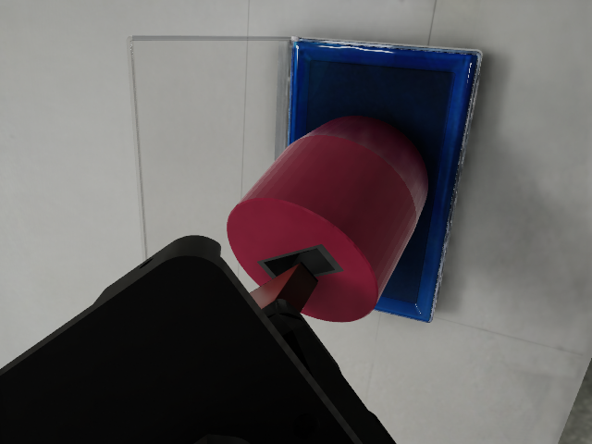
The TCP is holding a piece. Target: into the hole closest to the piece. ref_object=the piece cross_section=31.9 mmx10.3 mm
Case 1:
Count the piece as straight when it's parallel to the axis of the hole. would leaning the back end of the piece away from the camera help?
yes
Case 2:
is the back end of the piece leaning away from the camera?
no
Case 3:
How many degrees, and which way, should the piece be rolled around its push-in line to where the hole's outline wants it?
7° clockwise.
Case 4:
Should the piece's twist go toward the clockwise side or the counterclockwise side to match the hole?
clockwise
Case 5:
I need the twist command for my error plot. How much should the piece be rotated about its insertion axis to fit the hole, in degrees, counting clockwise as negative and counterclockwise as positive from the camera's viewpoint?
-7°
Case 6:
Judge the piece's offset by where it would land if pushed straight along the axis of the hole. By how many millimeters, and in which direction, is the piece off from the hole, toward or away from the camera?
7.5 mm away from the camera
